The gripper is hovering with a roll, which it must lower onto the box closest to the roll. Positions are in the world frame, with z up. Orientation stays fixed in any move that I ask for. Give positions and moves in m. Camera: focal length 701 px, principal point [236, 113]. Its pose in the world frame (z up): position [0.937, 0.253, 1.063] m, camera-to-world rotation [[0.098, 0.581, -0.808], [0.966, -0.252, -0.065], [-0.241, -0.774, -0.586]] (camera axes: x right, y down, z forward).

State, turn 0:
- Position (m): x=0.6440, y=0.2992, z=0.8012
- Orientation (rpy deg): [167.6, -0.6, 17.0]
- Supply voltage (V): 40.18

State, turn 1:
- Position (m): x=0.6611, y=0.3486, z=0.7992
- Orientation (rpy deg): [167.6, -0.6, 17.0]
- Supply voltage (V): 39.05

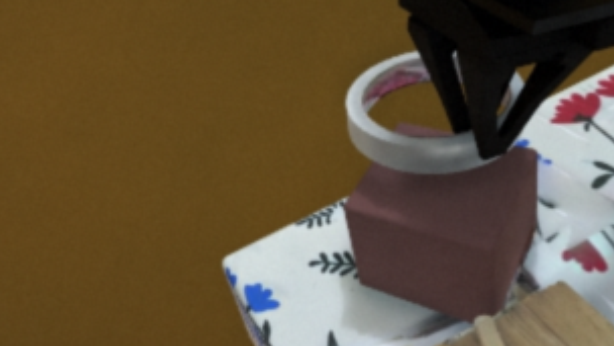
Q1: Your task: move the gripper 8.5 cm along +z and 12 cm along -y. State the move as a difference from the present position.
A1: x=0.0000, y=-0.1200, z=0.0850
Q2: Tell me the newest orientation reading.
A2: [167.6, -0.6, 17.0]
